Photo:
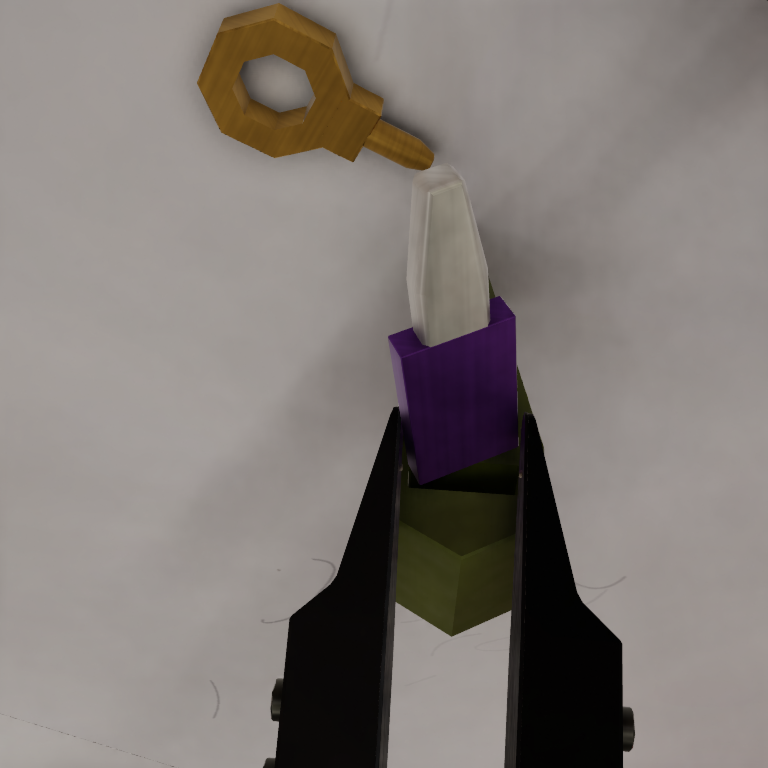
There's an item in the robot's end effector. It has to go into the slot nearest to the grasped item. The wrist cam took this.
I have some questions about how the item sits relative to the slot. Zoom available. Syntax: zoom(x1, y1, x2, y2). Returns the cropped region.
zoom(230, 150, 640, 560)
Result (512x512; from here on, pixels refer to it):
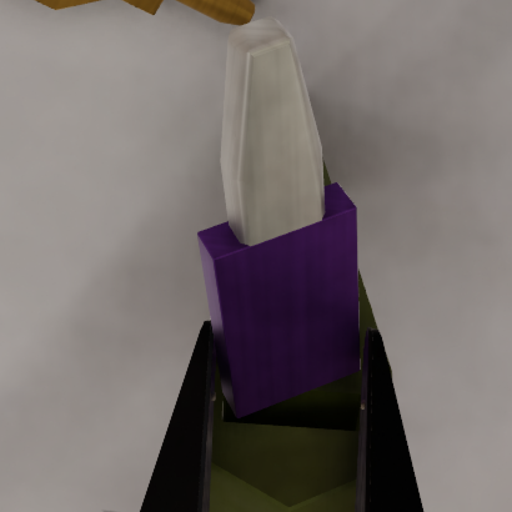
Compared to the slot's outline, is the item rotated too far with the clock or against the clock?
against
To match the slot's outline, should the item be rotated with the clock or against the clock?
with
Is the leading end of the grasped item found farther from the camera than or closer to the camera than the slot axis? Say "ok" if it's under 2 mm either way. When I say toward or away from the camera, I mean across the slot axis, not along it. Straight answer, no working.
ok
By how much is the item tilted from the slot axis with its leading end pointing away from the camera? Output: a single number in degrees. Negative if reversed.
-0.6
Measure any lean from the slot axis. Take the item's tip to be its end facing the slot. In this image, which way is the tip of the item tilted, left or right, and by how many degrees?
Right, 7.2 degrees
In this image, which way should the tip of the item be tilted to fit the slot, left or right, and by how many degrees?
Left, 7.2 degrees
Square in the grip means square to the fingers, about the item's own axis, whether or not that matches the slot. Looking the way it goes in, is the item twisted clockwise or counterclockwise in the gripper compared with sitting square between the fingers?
It's twisted counterclockwise in the gripper.
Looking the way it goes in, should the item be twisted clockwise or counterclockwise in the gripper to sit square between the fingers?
It should be twisted clockwise in the gripper.
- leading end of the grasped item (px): (291, 381)
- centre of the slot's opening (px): (292, 407)
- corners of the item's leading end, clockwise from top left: (221, 392), (343, 344), (361, 371), (237, 420)
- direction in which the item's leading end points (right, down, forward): [0.12, 0.69, 0.72]
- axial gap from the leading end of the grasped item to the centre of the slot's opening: 5.6 mm
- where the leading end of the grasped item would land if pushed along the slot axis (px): (288, 408)
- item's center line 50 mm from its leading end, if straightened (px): (327, 54)
